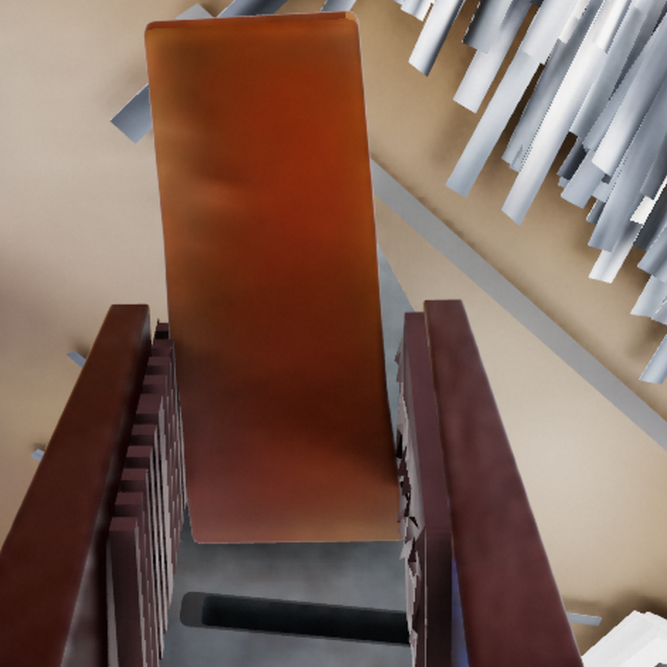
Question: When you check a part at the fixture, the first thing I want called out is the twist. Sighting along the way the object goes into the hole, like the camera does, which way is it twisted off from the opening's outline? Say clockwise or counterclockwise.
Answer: counterclockwise
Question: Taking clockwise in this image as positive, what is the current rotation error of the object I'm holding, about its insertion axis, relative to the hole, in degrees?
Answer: -1.8°
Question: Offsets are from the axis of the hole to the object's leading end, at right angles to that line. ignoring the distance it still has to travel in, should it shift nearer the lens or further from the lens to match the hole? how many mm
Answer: nearer the lens, 5.5 mm
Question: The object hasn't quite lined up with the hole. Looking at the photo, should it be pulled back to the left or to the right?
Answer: It should be pulled back to the right.
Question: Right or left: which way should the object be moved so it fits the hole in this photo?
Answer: right
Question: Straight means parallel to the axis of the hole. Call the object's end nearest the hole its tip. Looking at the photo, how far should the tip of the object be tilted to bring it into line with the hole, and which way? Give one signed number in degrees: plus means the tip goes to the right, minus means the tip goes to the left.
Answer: -7.4°
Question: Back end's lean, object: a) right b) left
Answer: b
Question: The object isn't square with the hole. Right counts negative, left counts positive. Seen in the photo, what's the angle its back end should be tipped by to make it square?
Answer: -7.4°
